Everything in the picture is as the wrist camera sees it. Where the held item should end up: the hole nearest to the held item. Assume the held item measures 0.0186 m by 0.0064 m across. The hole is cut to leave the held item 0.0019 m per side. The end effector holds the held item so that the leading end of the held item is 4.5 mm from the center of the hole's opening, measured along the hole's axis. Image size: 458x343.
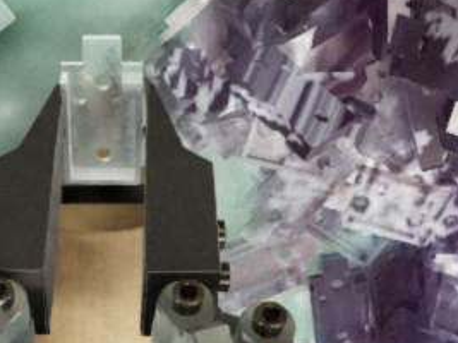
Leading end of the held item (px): (103, 176)
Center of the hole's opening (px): (104, 194)
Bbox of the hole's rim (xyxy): [57, 185, 149, 203]
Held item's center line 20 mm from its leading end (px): (102, 109)
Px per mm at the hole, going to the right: 4.0
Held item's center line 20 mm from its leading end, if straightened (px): (100, 99)
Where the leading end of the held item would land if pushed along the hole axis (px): (103, 193)
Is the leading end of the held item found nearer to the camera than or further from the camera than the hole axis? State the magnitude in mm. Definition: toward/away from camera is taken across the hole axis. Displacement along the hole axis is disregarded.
Further, 0.7 mm
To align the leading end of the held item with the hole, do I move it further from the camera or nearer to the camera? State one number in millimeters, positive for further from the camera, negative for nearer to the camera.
-0.7
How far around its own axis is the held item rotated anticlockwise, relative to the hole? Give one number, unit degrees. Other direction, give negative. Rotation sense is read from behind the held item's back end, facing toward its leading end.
-1
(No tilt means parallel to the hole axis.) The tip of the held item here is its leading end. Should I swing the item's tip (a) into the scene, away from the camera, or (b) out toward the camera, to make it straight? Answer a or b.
b
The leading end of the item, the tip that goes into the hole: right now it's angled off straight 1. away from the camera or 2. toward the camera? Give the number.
1
